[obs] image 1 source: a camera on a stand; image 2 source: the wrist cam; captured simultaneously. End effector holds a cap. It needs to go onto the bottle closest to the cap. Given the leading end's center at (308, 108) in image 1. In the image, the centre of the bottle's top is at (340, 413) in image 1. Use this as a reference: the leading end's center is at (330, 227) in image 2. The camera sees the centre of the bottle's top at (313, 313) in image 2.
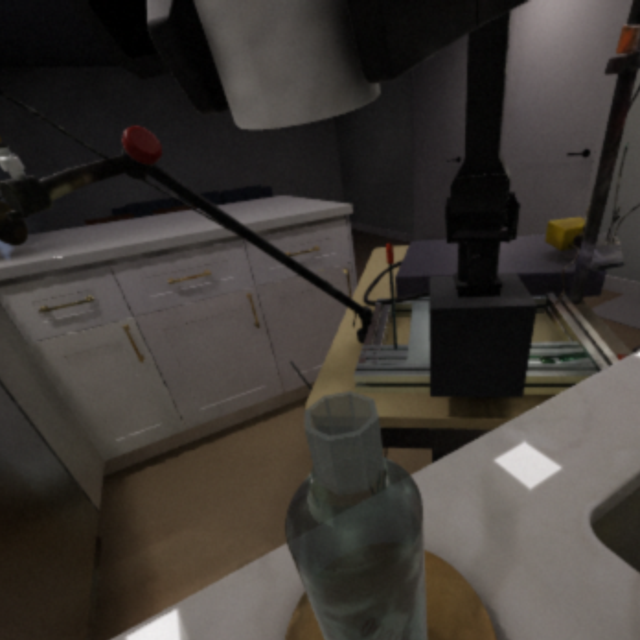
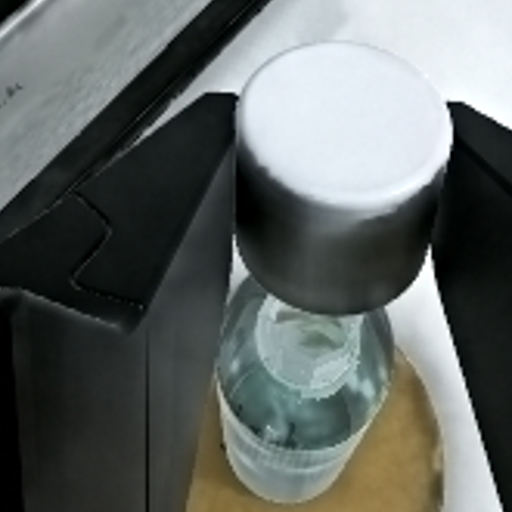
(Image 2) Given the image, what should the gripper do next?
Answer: Swing the cap's top 14° toward the bottom of the picture, pivoting on its leading end. Move the cap 1.6 mm right and 4.6 mm toward the top of the picture. Then guide it straight on.

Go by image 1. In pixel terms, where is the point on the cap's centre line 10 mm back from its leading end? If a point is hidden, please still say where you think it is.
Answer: (288, 20)

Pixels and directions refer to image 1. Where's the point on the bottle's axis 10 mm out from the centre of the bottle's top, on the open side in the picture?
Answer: (334, 377)

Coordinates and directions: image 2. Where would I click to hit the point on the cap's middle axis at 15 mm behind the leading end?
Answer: (339, 148)

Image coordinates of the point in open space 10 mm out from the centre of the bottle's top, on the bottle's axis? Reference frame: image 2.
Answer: (316, 298)

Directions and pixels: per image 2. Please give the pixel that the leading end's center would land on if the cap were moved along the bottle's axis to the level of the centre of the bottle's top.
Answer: (305, 341)

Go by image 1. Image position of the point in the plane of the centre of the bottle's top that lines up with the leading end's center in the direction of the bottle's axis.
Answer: (352, 402)

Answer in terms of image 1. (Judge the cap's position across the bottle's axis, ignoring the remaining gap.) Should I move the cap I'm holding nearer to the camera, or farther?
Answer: I should move it nearer.

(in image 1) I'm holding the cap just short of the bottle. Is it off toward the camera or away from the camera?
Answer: It's off away from the camera.

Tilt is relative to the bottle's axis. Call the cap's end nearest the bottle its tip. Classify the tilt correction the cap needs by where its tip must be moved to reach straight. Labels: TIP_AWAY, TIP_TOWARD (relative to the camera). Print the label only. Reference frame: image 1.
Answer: TIP_TOWARD
